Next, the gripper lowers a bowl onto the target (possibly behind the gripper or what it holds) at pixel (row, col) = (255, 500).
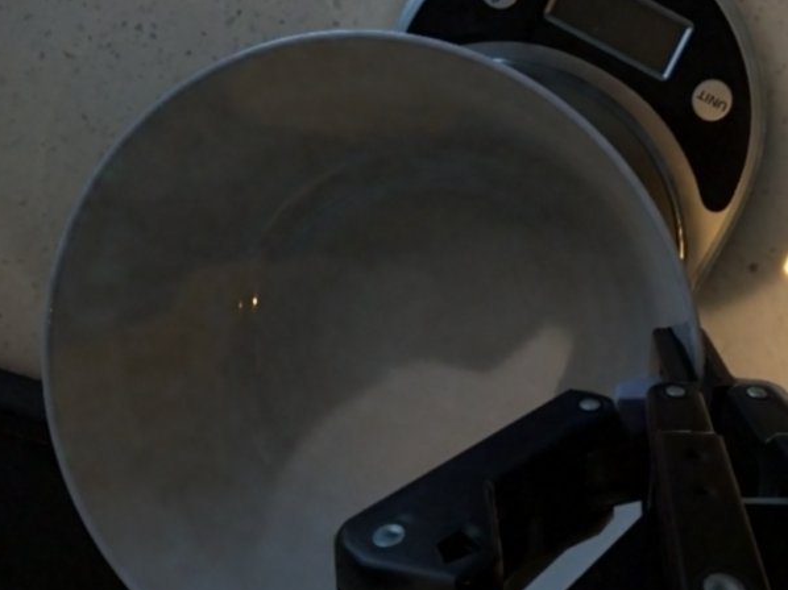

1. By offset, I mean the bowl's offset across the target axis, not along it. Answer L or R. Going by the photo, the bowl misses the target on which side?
L
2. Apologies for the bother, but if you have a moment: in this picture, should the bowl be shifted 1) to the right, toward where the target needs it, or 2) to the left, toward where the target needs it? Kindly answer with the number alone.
1
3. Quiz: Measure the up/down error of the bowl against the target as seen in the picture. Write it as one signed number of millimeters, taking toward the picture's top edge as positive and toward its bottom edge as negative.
-30.0 mm
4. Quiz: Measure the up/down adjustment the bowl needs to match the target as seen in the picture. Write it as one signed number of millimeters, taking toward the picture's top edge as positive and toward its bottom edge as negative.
+30.0 mm
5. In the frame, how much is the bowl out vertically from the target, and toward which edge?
30.0 mm, toward the bottom edge
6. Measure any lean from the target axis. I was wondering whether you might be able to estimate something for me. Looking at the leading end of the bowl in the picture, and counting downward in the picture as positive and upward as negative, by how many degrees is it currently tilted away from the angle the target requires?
+10.0°
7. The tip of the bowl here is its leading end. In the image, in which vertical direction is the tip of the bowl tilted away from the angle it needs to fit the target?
Down
